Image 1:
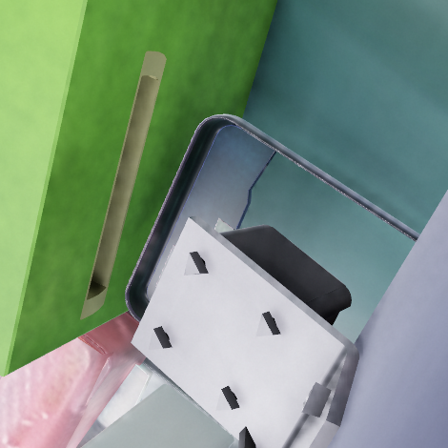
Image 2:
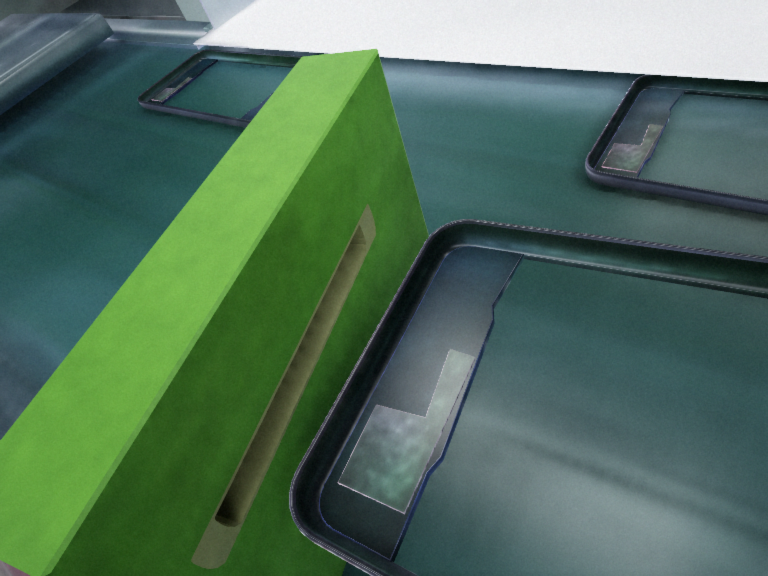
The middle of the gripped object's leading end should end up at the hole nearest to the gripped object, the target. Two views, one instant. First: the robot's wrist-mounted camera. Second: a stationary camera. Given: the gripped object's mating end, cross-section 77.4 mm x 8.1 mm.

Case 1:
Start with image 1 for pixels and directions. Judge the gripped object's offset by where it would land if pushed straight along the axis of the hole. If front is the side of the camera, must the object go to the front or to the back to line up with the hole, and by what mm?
To the back, 3.8 mm.

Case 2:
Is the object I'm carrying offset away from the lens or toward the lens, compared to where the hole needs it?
It's offset toward the lens.

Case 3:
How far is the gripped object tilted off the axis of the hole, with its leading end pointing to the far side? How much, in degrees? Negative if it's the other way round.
-2

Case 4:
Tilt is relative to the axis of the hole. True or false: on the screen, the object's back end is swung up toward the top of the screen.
False

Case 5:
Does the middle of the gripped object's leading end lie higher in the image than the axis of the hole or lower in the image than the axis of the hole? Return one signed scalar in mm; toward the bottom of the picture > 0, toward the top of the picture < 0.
-0.8

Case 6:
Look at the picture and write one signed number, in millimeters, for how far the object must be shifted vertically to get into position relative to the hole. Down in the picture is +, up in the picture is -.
+0.8 mm

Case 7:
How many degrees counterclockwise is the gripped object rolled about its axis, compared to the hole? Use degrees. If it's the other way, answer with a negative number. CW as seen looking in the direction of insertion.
1
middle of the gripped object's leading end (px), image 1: (166, 209)
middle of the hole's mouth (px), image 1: (122, 191)
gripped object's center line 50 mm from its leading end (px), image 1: (299, 296)
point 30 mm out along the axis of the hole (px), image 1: (206, 230)
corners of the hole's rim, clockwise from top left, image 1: (141, 75), (160, 75), (105, 291), (86, 300)
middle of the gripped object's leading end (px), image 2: (373, 349)
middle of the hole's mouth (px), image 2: (307, 354)
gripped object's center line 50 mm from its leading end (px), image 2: (620, 422)
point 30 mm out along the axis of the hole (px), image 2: (428, 375)
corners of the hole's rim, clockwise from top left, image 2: (359, 224), (368, 246), (236, 532), (213, 519)
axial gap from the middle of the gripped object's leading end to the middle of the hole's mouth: 17.2 mm
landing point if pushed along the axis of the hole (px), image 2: (306, 339)
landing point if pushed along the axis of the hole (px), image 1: (117, 186)

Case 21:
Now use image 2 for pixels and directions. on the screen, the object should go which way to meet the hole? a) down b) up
a
